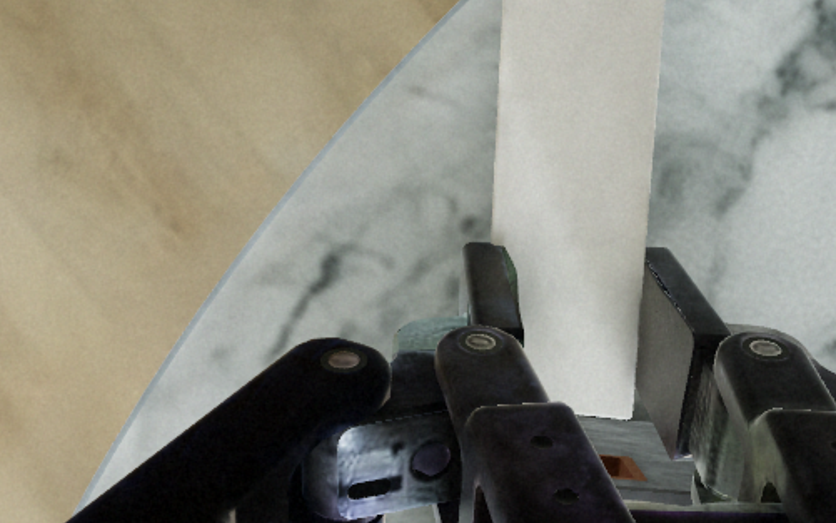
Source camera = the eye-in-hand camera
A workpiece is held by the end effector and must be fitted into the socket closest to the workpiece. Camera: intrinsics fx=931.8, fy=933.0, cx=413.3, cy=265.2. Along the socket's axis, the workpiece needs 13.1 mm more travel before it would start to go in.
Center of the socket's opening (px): (556,461)
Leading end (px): (558,402)
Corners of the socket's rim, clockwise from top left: (484,446), (620,457), (634,478), (487,466)
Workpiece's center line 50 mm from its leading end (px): (576,129)
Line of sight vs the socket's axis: 74.8°
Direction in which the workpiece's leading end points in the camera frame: [-0.04, 0.98, 0.17]
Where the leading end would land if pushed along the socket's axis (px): (552,471)
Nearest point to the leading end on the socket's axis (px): (561,395)

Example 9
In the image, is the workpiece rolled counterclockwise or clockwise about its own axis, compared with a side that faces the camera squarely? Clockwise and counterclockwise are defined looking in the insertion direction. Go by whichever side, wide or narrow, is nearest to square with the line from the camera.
Clockwise

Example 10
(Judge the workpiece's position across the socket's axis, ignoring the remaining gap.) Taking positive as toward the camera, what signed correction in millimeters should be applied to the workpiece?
-7.0 mm

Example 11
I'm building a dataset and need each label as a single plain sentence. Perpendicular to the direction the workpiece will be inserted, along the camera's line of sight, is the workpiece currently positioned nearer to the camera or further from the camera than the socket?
It is positioned nearer to the camera.

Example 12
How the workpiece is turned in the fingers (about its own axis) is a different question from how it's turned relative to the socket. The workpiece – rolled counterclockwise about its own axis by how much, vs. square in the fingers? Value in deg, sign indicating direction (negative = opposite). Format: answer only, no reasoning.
-14.8

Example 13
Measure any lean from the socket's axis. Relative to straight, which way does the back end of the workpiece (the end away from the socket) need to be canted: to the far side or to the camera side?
Far side

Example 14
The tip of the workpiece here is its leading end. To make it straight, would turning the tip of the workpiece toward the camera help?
Yes

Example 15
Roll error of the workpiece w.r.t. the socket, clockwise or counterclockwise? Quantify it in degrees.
Clockwise, 10.9°
